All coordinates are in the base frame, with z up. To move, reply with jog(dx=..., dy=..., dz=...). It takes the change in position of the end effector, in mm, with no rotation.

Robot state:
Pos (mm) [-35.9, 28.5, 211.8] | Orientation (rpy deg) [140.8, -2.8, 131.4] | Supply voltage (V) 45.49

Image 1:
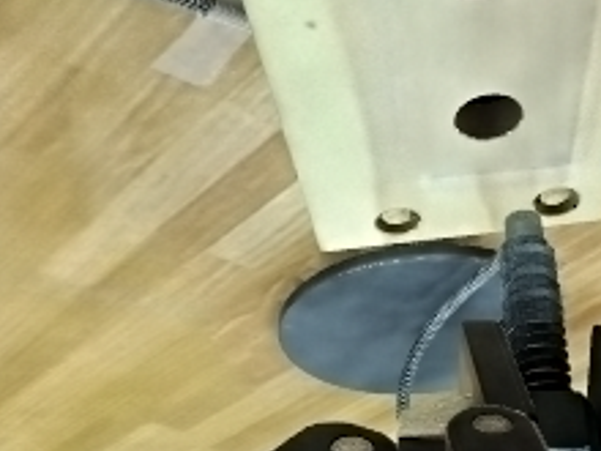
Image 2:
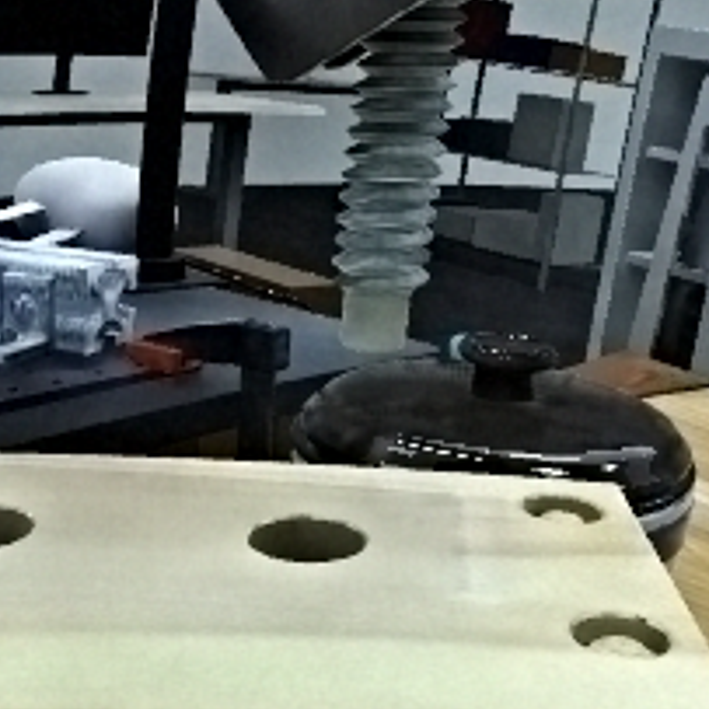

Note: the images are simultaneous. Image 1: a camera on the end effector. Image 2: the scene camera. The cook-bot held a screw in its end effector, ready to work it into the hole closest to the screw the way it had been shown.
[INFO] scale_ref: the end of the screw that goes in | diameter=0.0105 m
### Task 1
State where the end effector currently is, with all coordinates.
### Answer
[-35.9, 28.5, 211.8]
